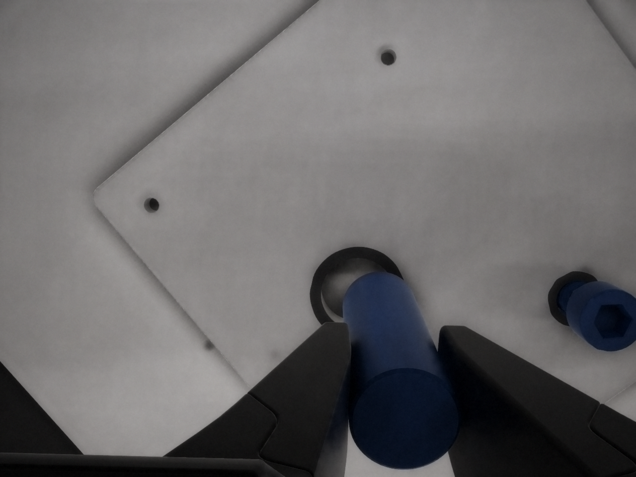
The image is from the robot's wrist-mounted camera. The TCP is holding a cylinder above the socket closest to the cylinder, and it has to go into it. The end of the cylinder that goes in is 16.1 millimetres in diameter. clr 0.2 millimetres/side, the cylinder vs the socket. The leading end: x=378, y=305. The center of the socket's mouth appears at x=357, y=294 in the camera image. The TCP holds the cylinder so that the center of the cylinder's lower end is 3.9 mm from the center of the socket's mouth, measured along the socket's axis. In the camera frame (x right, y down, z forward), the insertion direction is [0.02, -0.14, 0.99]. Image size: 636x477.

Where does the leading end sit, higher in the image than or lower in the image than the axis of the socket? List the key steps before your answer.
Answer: Leading end at x=378, y=305, socket at x=357, y=294
Gap along the axis ≈ 3.9 mm
Pushed straight in, it lands at x=377, y=301
Its miss has a component of 7.0 px down in the image
Scale that way ≈ 4.3 px/mm
Offset = 7.0 / 4.3 = 1.6 mm
=> Lower
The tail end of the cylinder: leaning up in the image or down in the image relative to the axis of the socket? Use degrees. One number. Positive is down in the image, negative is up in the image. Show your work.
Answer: Leading end at x=378, y=305
50 mm back along its center line: x=408, y=419
If it were straight, that would be at x=406, y=393
The difference has a component of 27.2 px down in the image
At about 6.7 px/mm, that's 27.2 / 6.7 = 4.1 mm
Its tail end leans asin(4.1 / 50) = 5° that way, so its leading end points up in the image
=> 5
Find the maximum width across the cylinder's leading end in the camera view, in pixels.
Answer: 73 px
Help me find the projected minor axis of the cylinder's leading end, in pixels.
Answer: 68 px
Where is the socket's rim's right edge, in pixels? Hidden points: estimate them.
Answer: x=394, y=294
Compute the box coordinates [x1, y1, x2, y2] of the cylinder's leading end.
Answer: [342, 271, 415, 339]
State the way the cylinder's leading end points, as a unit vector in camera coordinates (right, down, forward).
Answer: [0.01, -0.22, 0.98]
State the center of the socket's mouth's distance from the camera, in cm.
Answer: 14.2 cm
